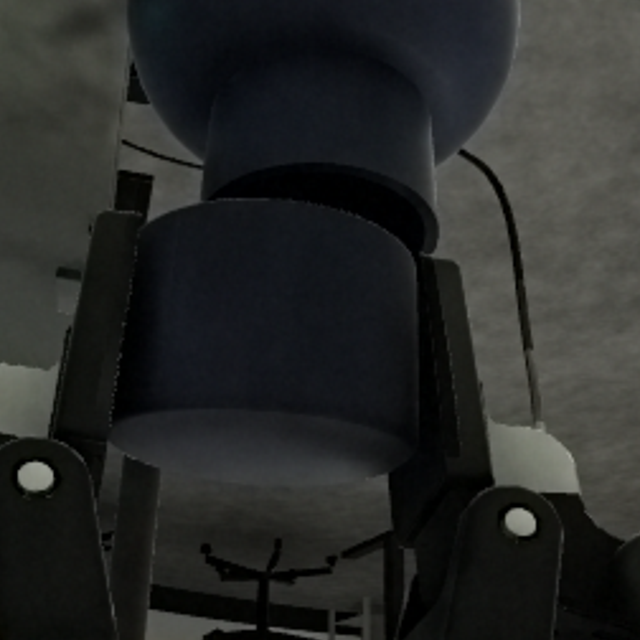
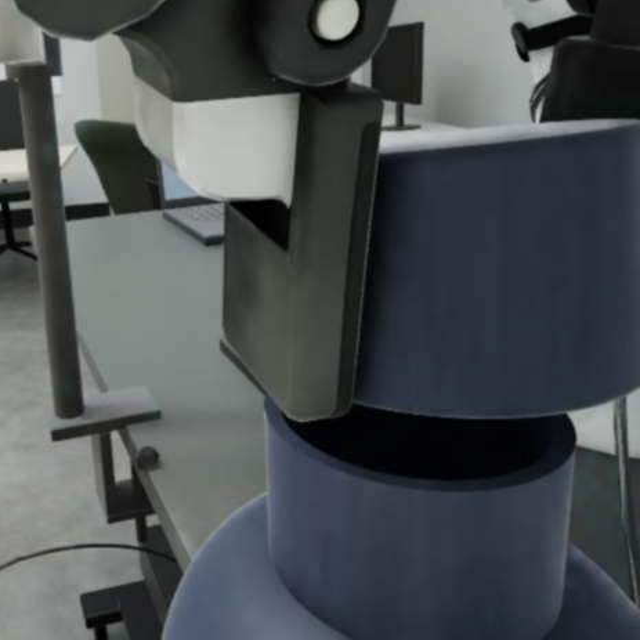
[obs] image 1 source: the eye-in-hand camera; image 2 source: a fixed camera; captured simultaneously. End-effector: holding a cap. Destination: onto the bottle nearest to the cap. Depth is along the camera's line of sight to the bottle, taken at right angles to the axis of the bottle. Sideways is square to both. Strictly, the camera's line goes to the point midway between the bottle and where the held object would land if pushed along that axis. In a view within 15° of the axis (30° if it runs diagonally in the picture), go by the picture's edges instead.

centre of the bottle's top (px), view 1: (317, 237)
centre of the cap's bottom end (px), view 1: (271, 267)
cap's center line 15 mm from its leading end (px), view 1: (265, 363)
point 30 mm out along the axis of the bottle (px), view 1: (313, 422)
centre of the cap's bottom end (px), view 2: (449, 354)
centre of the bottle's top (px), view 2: (407, 407)
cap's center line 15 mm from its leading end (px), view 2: (443, 242)
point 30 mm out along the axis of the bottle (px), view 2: (412, 178)
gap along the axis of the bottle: 6 mm
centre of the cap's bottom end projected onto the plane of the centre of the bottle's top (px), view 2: (448, 395)
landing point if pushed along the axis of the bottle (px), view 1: (272, 234)
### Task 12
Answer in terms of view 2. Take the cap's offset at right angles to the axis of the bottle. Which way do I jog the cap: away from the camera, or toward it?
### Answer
toward
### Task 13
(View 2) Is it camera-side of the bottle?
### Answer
No.
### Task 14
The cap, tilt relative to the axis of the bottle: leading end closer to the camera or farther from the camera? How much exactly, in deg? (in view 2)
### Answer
5 degrees closer
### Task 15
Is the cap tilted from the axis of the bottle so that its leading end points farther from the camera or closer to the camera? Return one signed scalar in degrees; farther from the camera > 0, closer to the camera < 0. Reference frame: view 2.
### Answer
-5
